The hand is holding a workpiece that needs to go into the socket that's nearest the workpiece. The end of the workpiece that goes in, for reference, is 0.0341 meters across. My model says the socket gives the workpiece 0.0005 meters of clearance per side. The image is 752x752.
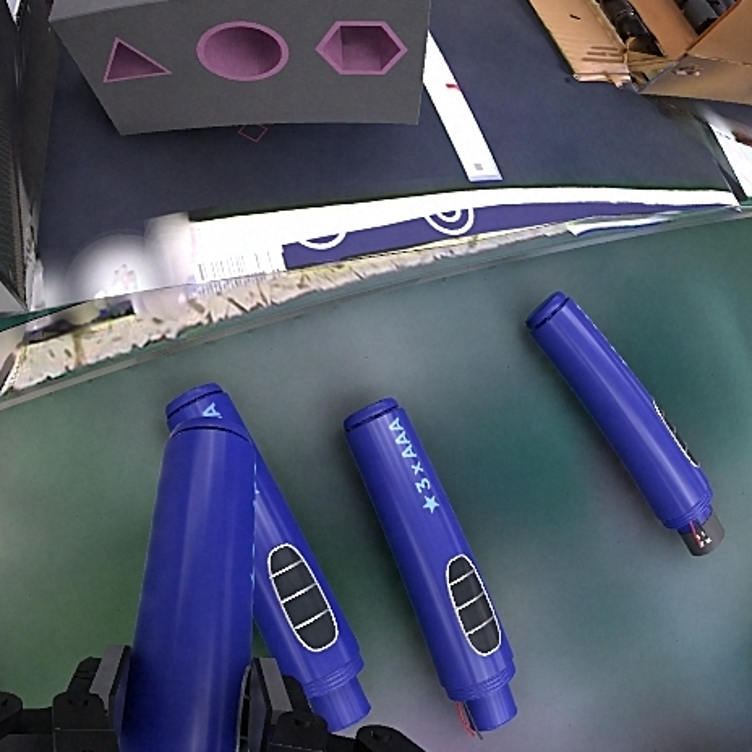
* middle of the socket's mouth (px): [242, 52]
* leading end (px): [211, 435]
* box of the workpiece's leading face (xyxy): [172, 414, 250, 455]
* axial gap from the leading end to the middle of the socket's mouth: 176.7 mm
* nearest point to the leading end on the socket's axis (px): [220, 436]
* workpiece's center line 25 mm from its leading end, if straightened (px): [206, 506]
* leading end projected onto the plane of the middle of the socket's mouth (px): [235, 52]
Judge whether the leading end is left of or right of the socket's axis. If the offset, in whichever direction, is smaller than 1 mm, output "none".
left
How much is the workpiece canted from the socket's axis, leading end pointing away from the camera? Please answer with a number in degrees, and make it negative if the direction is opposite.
+23
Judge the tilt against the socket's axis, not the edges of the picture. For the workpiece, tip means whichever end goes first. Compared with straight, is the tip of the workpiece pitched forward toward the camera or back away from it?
The tip is pitched back away from the camera.
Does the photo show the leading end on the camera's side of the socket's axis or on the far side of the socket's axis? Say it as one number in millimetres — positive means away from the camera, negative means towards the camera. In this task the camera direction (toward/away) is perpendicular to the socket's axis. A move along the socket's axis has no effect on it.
+0.2
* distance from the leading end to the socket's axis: 3.2 mm
